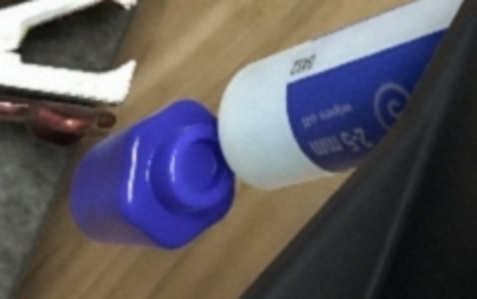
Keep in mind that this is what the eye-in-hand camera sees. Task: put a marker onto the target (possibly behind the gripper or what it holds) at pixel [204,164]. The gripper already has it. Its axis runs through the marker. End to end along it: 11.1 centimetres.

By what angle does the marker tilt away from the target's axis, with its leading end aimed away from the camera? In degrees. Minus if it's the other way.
-4
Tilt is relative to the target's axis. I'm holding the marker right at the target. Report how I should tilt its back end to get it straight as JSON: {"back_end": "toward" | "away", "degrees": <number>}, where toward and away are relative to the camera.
{"back_end": "toward", "degrees": 4}
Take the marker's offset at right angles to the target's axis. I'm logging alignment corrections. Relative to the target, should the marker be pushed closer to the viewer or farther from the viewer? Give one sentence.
It should be pushed closer to the viewer.
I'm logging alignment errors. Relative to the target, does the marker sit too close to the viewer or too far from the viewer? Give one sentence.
It sits too far from the viewer.
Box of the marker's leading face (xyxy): [216, 61, 314, 190]
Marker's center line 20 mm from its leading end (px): (354, 95)
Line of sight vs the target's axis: 29°
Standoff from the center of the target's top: 3.6 mm
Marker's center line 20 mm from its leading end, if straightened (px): (347, 98)
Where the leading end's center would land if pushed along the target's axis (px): (254, 126)
